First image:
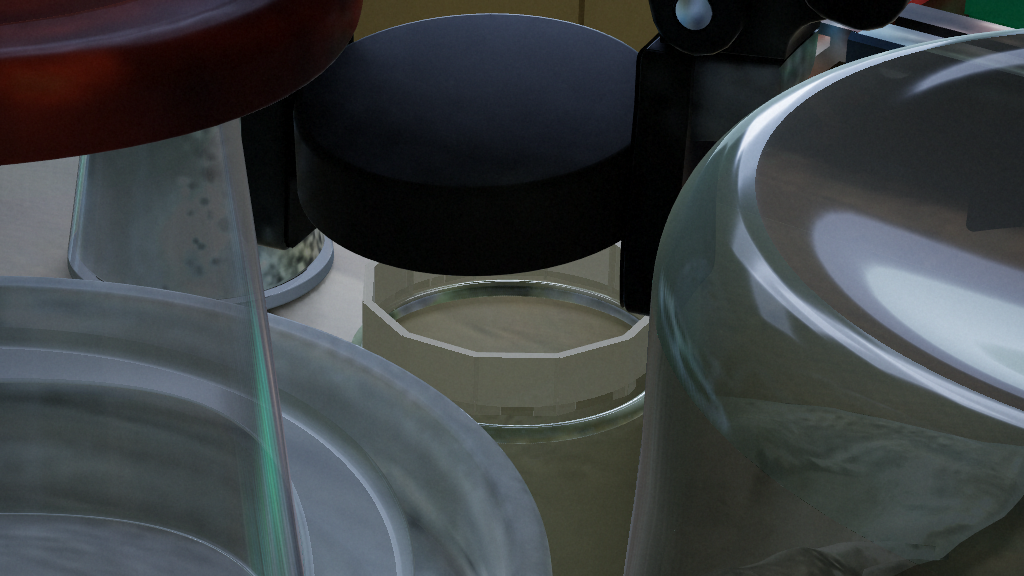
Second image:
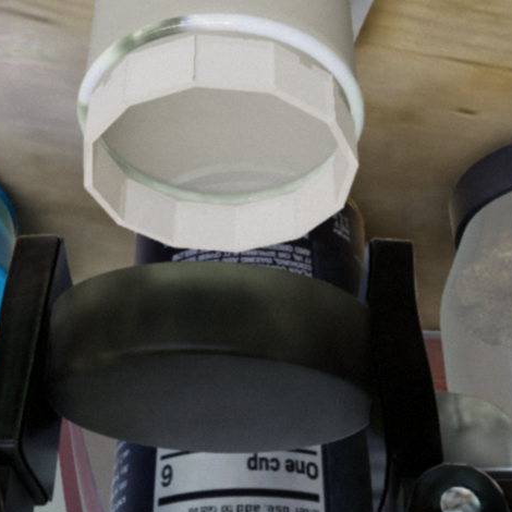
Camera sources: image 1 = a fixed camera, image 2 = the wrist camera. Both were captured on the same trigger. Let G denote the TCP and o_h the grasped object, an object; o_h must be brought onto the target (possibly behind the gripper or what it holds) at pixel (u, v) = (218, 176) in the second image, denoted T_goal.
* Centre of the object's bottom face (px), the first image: (482, 179)
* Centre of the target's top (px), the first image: (514, 285)
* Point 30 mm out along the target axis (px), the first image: (519, 93)
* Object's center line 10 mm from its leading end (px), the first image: (480, 115)
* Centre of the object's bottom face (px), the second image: (212, 328)
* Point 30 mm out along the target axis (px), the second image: (213, 341)
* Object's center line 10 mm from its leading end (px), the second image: (210, 389)
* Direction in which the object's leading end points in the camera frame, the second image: [0.03, -0.86, 0.52]
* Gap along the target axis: 21.5 mm
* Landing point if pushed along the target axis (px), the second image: (215, 217)
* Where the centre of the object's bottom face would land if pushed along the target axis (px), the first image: (479, 317)
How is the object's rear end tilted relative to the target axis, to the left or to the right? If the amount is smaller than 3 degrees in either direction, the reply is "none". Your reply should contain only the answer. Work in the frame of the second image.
none
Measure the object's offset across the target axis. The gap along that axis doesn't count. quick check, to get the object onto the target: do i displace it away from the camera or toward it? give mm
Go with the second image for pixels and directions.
toward the camera, 11.5 mm
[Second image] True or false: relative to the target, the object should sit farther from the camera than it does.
False
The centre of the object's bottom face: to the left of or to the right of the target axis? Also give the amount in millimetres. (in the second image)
0.3 mm left
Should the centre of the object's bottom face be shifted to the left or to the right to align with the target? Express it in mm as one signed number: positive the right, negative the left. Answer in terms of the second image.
0.3
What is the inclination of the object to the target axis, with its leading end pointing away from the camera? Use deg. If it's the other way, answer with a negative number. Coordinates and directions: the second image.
-7
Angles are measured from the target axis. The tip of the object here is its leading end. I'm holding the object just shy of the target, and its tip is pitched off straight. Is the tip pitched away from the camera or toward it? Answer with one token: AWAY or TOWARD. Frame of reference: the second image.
TOWARD
